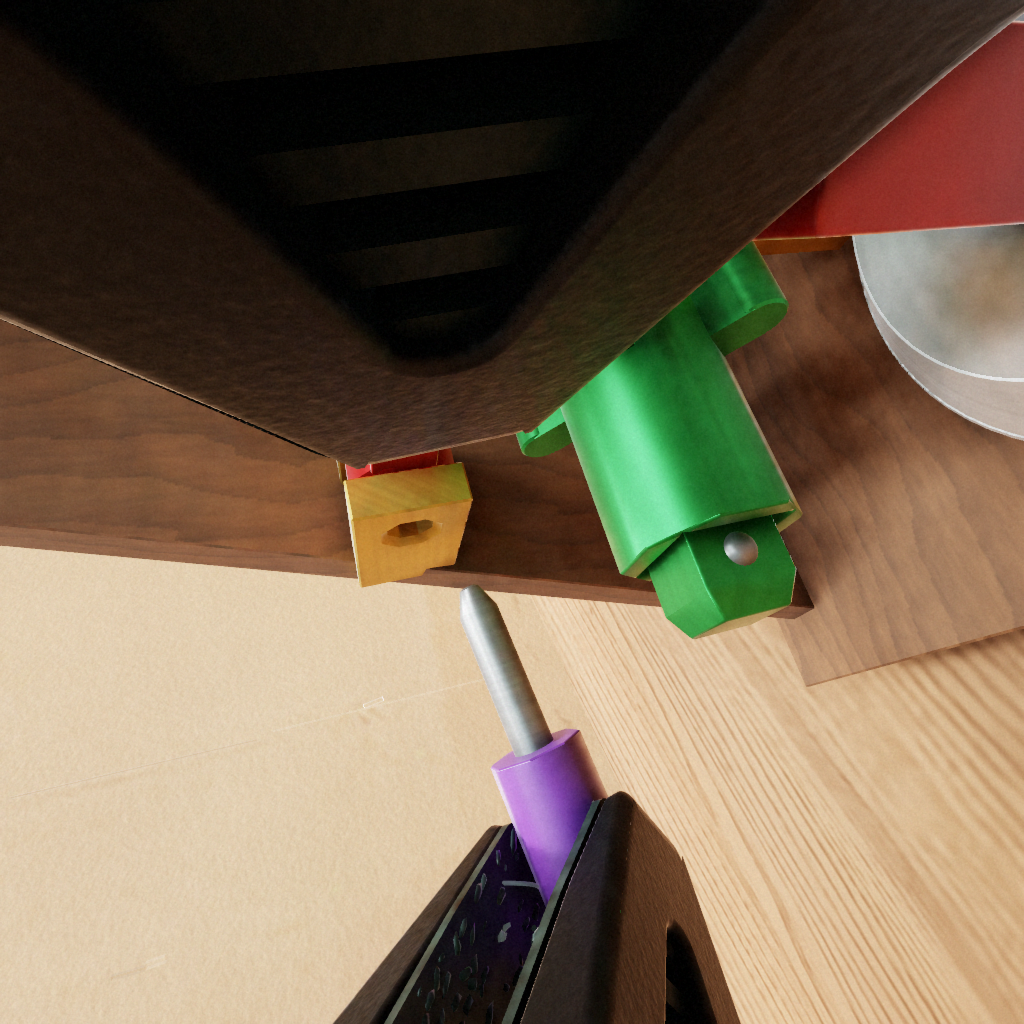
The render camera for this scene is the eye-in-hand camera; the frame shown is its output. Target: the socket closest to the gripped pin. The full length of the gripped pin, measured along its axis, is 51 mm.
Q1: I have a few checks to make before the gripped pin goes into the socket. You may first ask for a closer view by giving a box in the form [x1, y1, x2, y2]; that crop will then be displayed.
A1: [290, 470, 610, 790]
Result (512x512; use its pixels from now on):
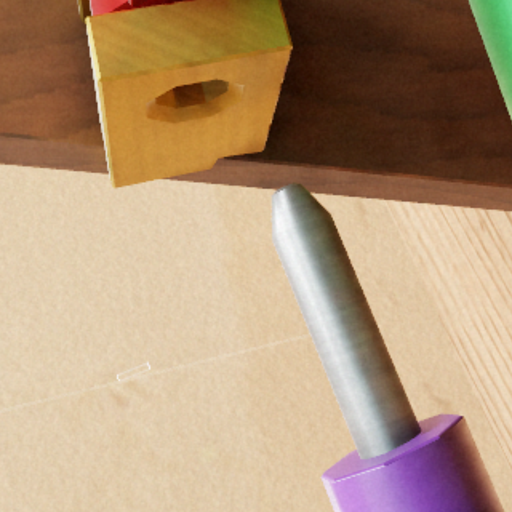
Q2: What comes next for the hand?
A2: Swing the gripped pin's tail end 8° left and 10° towards the camera, pivoting on its leading end. Move the gripped pin 6.1 mm left and 9.3 mm towards the camera. Then push it straight in.
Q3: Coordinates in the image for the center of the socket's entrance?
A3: [195, 101]
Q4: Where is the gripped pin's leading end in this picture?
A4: [285, 187]
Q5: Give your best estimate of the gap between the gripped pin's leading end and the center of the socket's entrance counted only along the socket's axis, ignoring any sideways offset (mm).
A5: 7.0
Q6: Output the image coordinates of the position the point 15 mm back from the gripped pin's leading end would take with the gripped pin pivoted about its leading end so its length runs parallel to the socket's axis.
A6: [326, 345]
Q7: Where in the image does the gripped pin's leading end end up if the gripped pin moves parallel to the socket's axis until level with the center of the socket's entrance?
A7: [268, 120]
